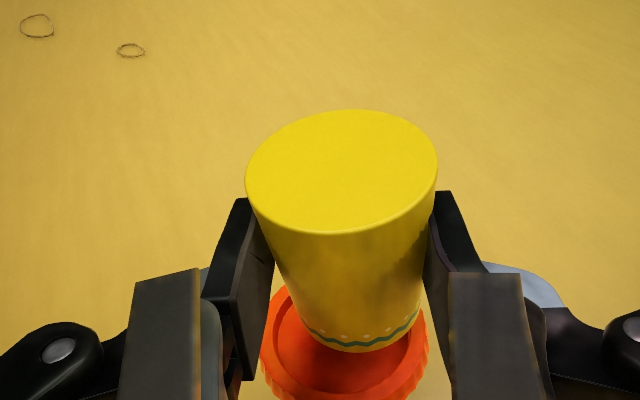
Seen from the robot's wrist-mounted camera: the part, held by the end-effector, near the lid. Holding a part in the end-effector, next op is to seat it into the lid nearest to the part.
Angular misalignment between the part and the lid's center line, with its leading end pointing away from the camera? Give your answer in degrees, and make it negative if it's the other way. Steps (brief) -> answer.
Leading end at (358, 298)
30 mm back along its center line: (347, 223)
If it were straight, that would be at (351, 224)
The difference has a component of 1.1 px further from the camera
At about 3.0 px/mm, that's 1.1 / 3.0 = 0.4 mm
Its rear end leans asin(0.4 / 30) = 1° that way, so its leading end points nearer to the camera
Answer: -1
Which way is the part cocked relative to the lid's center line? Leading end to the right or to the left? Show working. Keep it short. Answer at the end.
Leading end at (358, 298)
30 mm back along its center line: (347, 223)
If it were straight, that would be at (351, 224)
The difference has a component of 3.4 px to the left
At about 4.16 px/mm, that's 3.4 / 4.16 = 0.8 mm
Its rear end leans asin(0.8 / 30) = 2° that way, so its leading end points to the right
Answer: right
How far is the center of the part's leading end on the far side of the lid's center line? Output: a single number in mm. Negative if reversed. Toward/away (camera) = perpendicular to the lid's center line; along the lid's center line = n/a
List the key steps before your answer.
Leading end at (358, 298), lid at (340, 326)
Gap along the axis ≈ 7.6 mm
Pushed straight in, it lands at (359, 313)
Its miss has a component of 11.1 px further from the camera
Scale that way ≈ 2.98 px/mm
Offset = 11.1 / 2.98 = 3.7 mm
Answer: +3.7
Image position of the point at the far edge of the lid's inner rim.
(335, 273)
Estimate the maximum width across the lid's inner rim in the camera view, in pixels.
136 px
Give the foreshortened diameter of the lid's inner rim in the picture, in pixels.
117 px
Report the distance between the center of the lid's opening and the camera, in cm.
15.0 cm
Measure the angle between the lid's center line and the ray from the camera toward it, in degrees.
33°
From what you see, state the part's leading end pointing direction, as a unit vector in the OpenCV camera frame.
[0.14, 0.73, 0.67]
